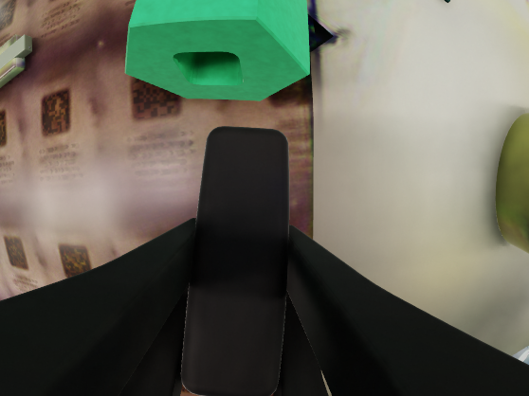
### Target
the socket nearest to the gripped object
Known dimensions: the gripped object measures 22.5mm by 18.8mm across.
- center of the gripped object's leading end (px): (247, 145)
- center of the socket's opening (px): (210, 70)
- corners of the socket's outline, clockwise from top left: (168, 53), (237, 51), (244, 85), (190, 84)
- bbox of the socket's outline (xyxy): [168, 51, 244, 85]
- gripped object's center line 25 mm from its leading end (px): (241, 243)
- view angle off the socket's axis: 64 degrees
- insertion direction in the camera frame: [0.09, -0.99, 0.05]
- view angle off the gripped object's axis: 60 degrees
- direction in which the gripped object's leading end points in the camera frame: [0.08, -0.92, 0.38]
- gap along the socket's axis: 25 mm
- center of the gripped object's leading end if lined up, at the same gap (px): (201, 147)
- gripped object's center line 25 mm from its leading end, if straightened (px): (238, 243)
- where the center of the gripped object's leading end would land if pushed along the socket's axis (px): (253, 59)
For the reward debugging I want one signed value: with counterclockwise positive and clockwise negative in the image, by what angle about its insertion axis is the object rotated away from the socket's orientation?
-4°
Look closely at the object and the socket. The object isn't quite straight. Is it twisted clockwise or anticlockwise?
clockwise
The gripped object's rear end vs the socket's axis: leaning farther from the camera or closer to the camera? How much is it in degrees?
19 degrees closer
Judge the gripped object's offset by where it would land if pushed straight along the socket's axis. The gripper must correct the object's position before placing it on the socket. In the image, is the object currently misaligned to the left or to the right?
To the right
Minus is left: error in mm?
12 mm
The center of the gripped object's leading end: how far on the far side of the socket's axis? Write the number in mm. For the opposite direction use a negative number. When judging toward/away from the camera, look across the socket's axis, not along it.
-10
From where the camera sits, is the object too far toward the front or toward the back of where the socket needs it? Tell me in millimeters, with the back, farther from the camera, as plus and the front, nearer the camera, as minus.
-10 mm
